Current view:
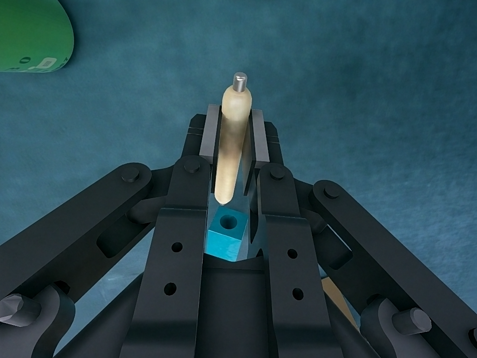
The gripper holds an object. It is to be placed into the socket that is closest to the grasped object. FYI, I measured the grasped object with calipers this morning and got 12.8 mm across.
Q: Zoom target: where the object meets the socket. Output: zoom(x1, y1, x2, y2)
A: zoom(150, 150, 270, 270)
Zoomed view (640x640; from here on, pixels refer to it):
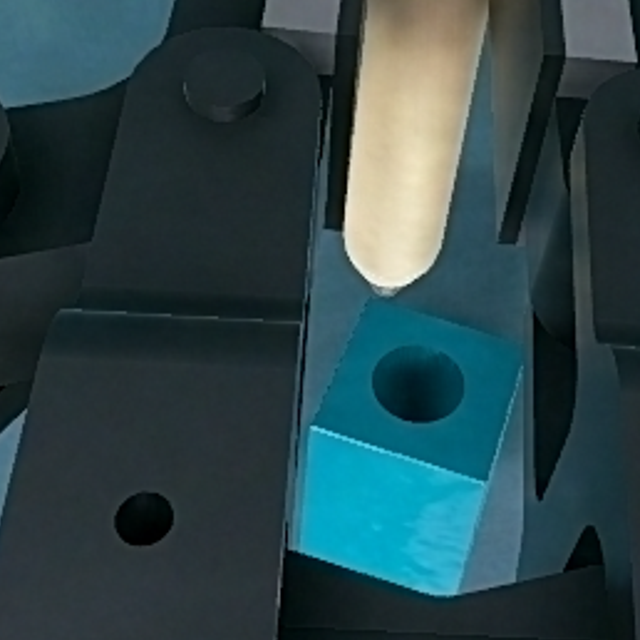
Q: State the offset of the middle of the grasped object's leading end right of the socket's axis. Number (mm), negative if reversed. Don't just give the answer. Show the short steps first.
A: Leading end at [385, 287], socket at [418, 382]
Gap along the axis ≈ 24.5 mm
Pushed straight in, it lands at [371, 391]
Its miss has a component of 45.3 px left
Scale that way ≈ 6.55 px/mm
Offset = 45.3 / 6.55 = 6.9 mm
Answer: -6.9
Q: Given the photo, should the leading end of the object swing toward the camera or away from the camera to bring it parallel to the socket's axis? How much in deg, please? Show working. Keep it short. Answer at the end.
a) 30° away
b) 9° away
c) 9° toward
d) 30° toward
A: If it were straight, the object would be seen about 40° from end-on
It's seen about 31° from end-on
Its rear end leans 40 - 31 = 9° toward the camera, so its leading end points away from the camera
Answer: c
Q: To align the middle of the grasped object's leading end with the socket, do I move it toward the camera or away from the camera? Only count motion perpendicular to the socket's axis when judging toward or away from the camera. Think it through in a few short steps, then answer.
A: Leading end at [385, 287], socket at [418, 382]
Gap along the axis ≈ 24.5 mm
Pushed straight in, it lands at [371, 391]
Its miss has a component of 15.6 px toward the camera
Scale that way ≈ 5.45 px/mm
Offset = 15.6 / 5.45 = 2.9 mm
Answer: away
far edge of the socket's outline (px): [423, 345]
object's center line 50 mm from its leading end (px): [420, 42]
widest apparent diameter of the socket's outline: 93 px
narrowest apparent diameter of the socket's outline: 77 px
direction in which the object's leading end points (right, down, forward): [-0.13, 0.60, 0.79]
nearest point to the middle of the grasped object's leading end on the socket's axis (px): [437, 279]
